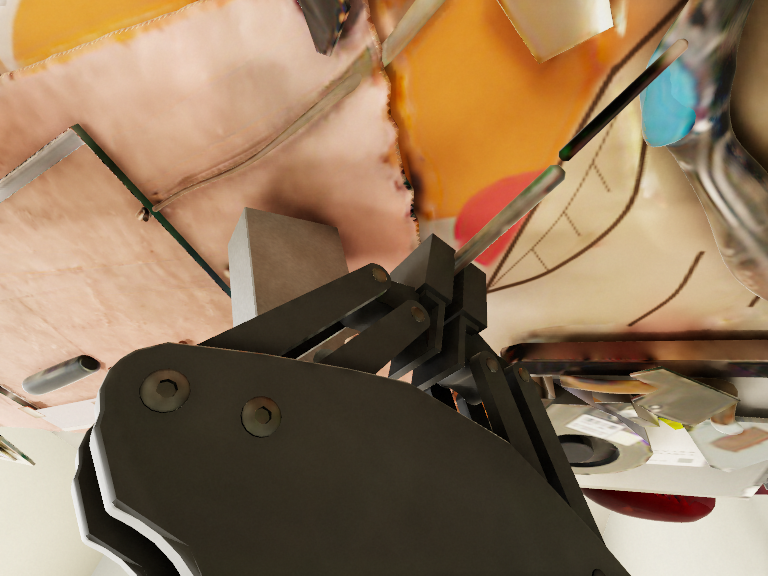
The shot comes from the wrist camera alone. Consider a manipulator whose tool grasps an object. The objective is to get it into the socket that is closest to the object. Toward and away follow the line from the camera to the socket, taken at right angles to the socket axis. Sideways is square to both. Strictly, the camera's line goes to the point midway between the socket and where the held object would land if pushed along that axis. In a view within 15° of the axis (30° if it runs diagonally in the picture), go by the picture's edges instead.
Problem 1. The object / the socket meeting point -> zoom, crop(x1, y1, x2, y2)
crop(290, 330, 390, 430)
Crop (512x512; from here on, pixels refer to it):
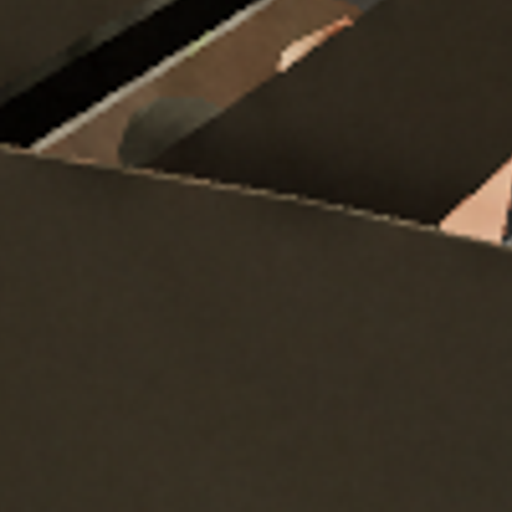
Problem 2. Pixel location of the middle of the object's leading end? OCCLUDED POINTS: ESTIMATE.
(331, 111)
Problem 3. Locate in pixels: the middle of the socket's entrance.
(195, 168)
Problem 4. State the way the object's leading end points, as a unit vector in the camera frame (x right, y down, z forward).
[-0.59, 0.60, 0.54]
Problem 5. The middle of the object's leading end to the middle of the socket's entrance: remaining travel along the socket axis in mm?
11 mm
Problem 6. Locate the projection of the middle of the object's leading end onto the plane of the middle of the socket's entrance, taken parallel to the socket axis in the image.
(248, 189)
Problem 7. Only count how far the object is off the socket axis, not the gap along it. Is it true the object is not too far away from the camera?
No
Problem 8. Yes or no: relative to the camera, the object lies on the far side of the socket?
Yes
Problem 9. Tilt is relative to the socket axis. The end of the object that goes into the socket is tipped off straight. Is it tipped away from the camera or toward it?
toward
